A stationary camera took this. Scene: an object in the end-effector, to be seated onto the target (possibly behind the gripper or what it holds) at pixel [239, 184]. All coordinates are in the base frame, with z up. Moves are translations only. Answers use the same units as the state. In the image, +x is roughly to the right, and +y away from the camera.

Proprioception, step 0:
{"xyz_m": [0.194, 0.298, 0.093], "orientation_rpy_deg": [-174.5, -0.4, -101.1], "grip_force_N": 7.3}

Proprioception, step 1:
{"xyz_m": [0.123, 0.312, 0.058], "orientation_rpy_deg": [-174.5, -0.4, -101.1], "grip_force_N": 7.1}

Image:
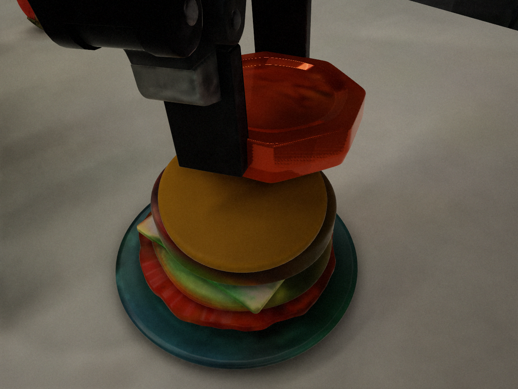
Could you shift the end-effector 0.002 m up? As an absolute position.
[0.123, 0.312, 0.060]
